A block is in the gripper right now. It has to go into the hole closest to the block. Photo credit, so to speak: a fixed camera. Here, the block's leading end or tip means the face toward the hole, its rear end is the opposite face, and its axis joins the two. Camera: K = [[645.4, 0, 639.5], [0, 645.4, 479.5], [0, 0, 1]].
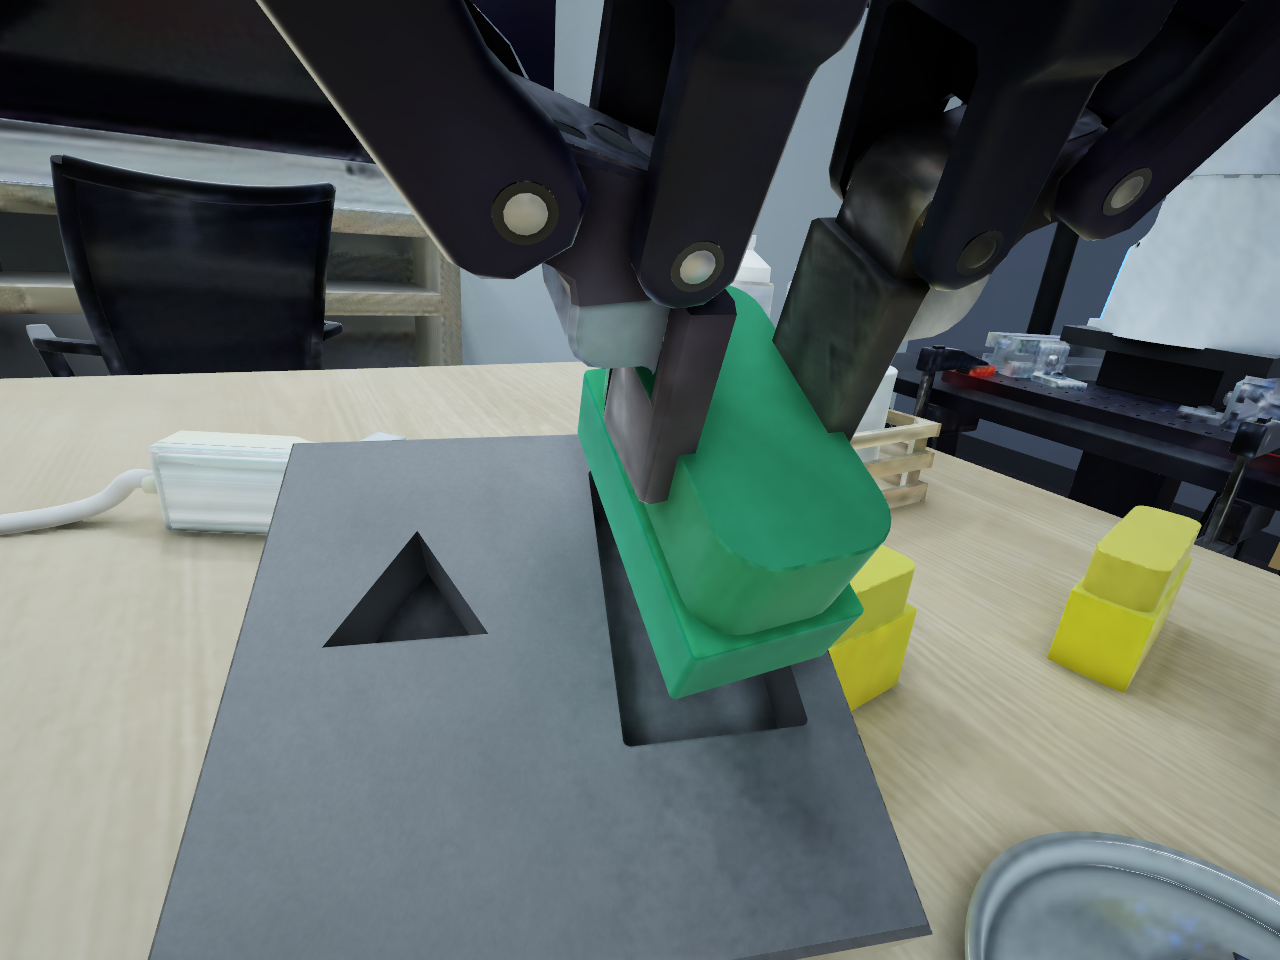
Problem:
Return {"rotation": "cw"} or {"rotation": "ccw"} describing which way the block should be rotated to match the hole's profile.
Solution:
{"rotation": "cw"}
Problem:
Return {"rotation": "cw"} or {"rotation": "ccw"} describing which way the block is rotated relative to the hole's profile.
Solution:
{"rotation": "ccw"}
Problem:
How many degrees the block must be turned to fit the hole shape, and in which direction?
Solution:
10° clockwise
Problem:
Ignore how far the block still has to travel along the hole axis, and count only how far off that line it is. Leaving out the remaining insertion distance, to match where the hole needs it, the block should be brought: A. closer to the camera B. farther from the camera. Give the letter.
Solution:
A
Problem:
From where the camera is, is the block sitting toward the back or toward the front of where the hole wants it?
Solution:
back
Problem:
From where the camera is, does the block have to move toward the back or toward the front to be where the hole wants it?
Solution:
front
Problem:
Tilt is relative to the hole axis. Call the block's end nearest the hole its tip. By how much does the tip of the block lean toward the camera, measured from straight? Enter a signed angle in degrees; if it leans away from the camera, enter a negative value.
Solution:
-4°
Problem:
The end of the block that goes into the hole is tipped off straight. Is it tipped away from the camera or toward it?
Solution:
away
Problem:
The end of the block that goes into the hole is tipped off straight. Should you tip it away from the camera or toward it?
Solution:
toward
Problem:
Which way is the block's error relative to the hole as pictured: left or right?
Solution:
Left
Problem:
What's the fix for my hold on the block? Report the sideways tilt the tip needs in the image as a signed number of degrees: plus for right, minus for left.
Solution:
4°
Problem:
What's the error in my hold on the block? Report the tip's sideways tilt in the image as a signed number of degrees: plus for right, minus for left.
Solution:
-4°
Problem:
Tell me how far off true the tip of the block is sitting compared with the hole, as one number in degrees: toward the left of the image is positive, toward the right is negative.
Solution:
4°
